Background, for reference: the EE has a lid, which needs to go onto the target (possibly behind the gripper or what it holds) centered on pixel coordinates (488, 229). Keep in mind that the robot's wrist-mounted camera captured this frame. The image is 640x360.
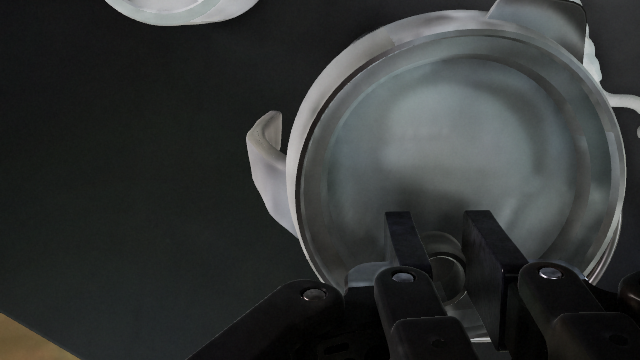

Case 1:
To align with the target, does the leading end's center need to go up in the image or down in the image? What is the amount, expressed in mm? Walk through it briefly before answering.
Leading end at (444, 172), target at (488, 229)
Gap along the axis ≈ 4.4 mm
Pushed straight on, it lands at (441, 168)
Its miss has a component of 60.8 px up in the image
Scale that way ≈ 3.05 px/mm
Offset = 60.8 / 3.05 = 19.9 mm
=> 19.9 mm down

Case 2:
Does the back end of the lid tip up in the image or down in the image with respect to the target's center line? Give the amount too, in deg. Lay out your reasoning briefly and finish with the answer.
Leading end at (444, 172)
20 mm back along its center line: (459, 195)
If it were straight, that would be at (458, 195)
The difference has a component of 0.6 px up in the image
At about 3.55 px/mm, that's 0.6 / 3.55 = 0.2 mm
Its back end leans asin(0.2 / 20) = 1° that way, so its leading end points down in the image
=> 1 deg up

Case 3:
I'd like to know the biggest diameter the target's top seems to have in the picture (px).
273

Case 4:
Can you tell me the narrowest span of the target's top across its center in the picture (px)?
240

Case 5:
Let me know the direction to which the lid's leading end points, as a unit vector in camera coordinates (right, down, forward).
[-0.01, -0.31, 0.95]

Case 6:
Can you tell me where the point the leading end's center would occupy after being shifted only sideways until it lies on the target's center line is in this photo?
(492, 234)
